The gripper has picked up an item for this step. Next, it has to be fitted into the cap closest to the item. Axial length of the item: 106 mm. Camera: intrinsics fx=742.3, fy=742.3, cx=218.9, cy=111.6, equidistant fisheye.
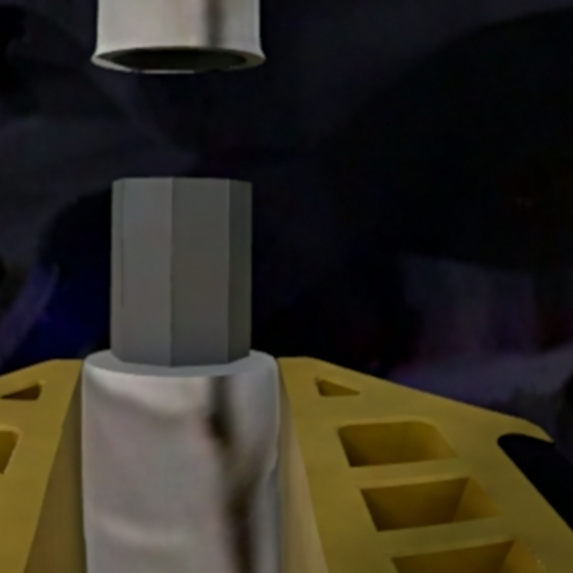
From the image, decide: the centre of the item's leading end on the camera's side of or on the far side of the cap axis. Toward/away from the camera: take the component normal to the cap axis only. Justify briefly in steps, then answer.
Leading end at (181, 181), cap at (178, 60)
Gap along the axis ≈ 16.3 mm
Pushed straight in, it lands at (181, 52)
Its miss has a component of 8.6 px towards the camera
Scale that way ≈ 1.23 px/mm
Offset = 8.6 / 1.23 = 7.0 mm
Final answer: Camera's side

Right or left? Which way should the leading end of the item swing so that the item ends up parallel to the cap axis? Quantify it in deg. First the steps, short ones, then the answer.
Leading end at (181, 181)
30 mm back along its center line: (181, 418)
If it were straight, that would be at (183, 413)
The difference has a component of 2.0 px left
At about 7.89 px/mm, that's 2.0 / 7.89 = 0.3 mm
Its rear end leans asin(0.3 / 30) = 1° that way, so its leading end points right
Final answer: Left, 1 degree

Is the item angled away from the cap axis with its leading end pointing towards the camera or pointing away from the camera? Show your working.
If it were straight, the item would be seen about 90° from end-on
It's seen about 86° from end-on
Its rear end leans 90 - 86 = 4° towards the camera, so its leading end points away from the camera
Final answer: Away
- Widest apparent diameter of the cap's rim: 136 px
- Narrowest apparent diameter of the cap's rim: 21 px
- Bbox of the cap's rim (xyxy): [110, 49, 246, 70]
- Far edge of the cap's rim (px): (179, 70)
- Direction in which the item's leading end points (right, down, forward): [0.00, -0.99, 0.17]
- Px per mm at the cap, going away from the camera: 1.1
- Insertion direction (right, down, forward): [-0.01, -1.00, 0.09]
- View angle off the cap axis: 81 degrees
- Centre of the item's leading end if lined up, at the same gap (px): (179, 181)
